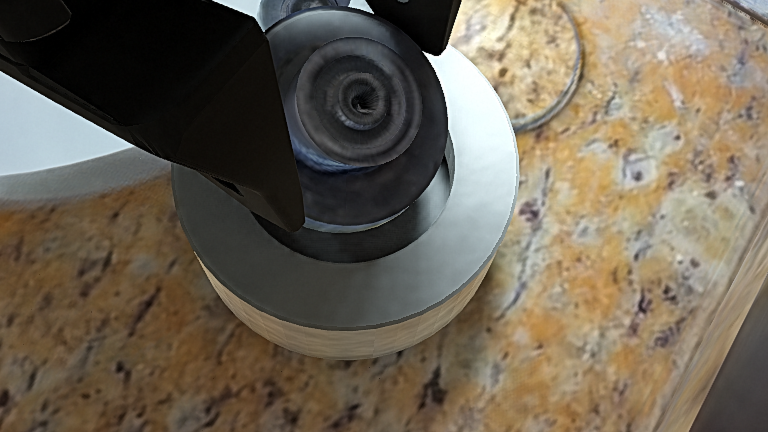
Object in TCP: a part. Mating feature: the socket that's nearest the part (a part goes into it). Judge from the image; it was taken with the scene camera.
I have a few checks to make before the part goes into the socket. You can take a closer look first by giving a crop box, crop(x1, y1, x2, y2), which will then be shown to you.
crop(150, 0, 530, 380)
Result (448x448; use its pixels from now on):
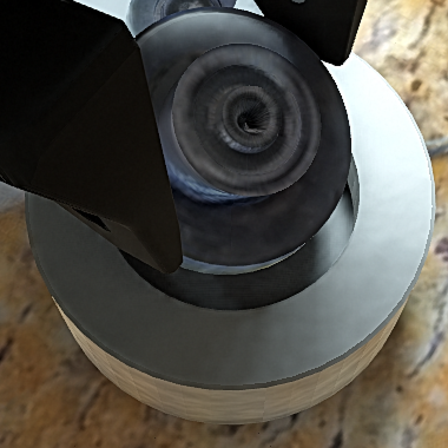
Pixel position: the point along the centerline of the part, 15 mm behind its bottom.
(244, 122)
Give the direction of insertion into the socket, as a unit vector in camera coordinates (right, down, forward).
[-0.03, 0.35, 0.93]
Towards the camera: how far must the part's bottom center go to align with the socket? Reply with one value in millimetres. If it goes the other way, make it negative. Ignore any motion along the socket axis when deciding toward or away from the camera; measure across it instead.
4
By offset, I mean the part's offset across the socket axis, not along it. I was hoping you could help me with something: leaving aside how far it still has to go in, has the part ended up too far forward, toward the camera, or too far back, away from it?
back
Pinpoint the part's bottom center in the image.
(220, 142)
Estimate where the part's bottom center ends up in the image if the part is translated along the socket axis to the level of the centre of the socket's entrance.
(221, 169)
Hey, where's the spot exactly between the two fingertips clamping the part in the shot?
(237, 148)
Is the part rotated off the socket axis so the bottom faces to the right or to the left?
left
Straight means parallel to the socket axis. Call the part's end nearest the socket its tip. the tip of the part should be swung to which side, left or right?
right
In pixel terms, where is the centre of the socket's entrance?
(231, 188)
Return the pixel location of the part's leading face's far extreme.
(225, 15)
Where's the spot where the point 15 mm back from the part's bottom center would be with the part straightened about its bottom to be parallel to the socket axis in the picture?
(218, 102)
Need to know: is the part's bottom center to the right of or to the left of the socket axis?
left
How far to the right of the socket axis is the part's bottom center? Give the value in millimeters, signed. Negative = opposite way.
-2
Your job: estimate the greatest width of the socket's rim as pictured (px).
257 px
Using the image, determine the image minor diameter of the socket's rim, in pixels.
233 px
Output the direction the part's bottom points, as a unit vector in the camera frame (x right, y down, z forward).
[-0.34, 0.13, 0.93]
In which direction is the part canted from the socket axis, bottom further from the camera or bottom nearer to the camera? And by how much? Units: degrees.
further, 13 degrees
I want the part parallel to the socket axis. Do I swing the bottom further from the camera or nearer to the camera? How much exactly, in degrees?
nearer, 13 degrees
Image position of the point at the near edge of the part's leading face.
(214, 274)
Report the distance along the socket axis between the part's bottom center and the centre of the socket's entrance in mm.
12 mm
